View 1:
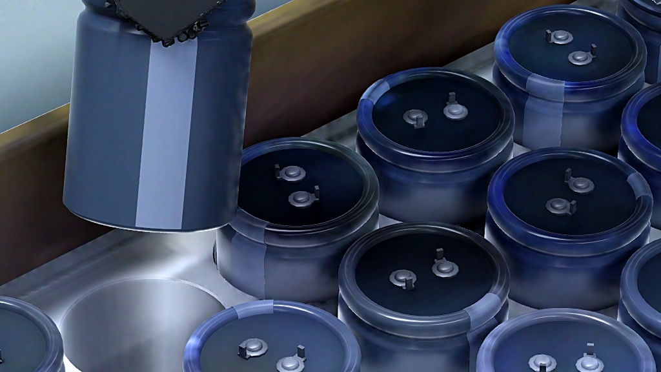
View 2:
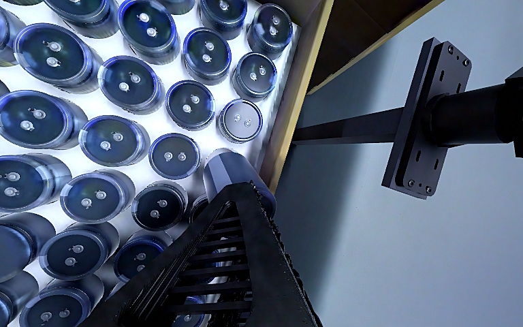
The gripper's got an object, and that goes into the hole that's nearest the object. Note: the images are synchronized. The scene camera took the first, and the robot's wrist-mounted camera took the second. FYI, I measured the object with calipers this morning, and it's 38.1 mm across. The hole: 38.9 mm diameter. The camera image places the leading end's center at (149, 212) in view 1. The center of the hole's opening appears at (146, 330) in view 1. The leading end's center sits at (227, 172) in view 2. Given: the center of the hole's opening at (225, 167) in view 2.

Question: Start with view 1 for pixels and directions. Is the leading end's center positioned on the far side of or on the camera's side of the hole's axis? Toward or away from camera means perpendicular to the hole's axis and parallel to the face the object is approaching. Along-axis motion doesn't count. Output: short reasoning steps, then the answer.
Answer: Leading end at (149, 212), hole at (146, 330)
Gap along the axis ≈ 33.7 mm
Pushed straight in, it lands at (155, 331)
Its miss has a component of 1.9 px towards the camera
Scale that way ≈ 2.76 px/mm
Offset = 1.9 / 2.76 = 0.7 mm
=> Camera's side
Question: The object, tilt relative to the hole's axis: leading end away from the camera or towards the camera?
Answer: Towards
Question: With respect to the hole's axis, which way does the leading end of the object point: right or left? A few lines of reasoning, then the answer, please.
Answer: Leading end at (149, 212)
30 mm back along its center line: (160, 78)
If it were straight, that would be at (143, 99)
The difference has a component of 18.6 px right
At about 4.66 px/mm, that's 18.6 / 4.66 = 4.0 mm
Its rear end leans asin(4.0 / 30) = 8° that way, so its leading end points left
=> Left
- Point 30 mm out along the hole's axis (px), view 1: (140, 224)
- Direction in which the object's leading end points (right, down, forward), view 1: [-0.10, 0.97, 0.22]
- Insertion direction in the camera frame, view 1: [0.00, 0.81, 0.59]
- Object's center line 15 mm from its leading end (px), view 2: (232, 183)
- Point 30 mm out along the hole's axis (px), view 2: (229, 171)
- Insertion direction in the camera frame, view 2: [-0.30, -0.08, 0.95]
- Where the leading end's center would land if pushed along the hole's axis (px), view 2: (223, 168)
